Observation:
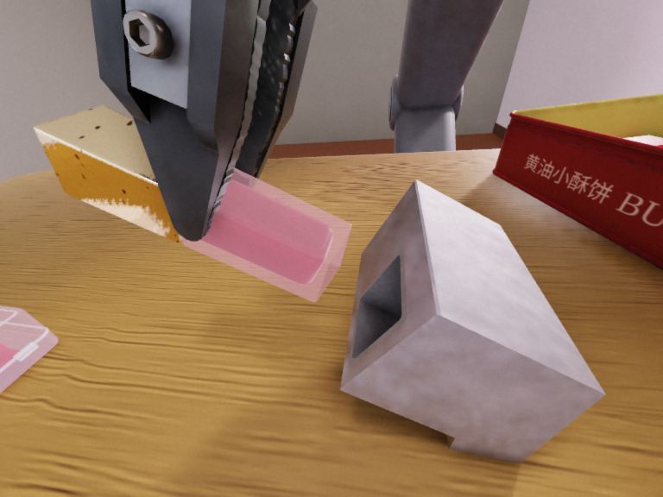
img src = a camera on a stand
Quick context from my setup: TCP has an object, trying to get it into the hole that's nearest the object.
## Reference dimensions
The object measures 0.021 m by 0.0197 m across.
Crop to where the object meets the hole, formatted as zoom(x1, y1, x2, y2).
zoom(90, 30, 490, 430)
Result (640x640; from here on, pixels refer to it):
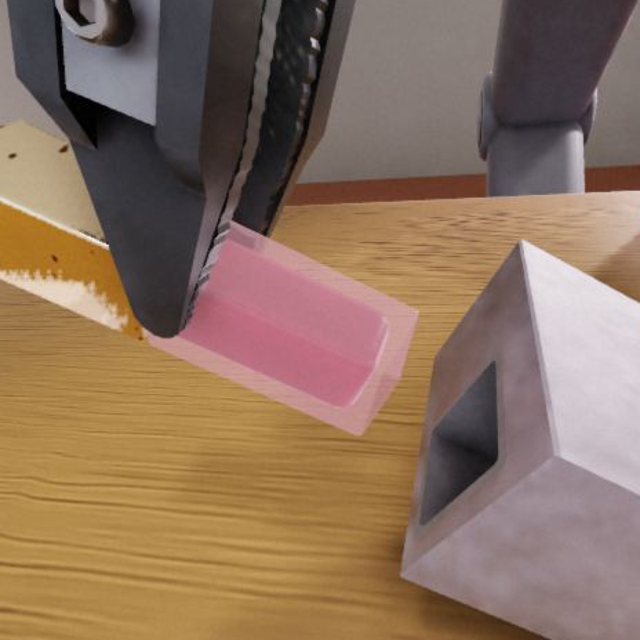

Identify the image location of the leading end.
[391, 375]

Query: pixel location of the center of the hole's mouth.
[457, 442]

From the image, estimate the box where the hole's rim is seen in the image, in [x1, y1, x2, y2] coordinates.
[418, 357, 498, 530]

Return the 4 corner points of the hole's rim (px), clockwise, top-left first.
[495, 357], [498, 460], [418, 530], [431, 430]

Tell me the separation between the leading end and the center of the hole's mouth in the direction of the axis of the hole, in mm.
15.7

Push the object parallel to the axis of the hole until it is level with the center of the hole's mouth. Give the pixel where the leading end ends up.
[459, 407]

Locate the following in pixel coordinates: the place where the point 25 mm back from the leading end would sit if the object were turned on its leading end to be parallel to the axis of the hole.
[275, 319]

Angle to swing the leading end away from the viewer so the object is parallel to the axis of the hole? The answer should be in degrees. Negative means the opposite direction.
1

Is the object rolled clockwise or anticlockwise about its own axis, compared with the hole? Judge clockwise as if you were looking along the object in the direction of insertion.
Clockwise

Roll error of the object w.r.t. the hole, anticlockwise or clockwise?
Clockwise

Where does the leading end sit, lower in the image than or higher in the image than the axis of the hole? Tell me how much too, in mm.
6.2 mm higher

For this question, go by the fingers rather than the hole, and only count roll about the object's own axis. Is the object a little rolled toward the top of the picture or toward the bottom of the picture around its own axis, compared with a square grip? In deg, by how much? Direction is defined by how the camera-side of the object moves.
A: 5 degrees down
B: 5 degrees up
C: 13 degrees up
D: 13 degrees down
D

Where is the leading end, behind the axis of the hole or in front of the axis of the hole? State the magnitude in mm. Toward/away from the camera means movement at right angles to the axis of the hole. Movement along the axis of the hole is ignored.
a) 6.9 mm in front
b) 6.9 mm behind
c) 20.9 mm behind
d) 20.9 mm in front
b

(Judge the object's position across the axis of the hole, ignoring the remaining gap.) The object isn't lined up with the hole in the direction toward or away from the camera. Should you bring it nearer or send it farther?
Nearer

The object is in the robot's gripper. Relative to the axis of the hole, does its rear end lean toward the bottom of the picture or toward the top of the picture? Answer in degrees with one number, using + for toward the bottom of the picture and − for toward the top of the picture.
1
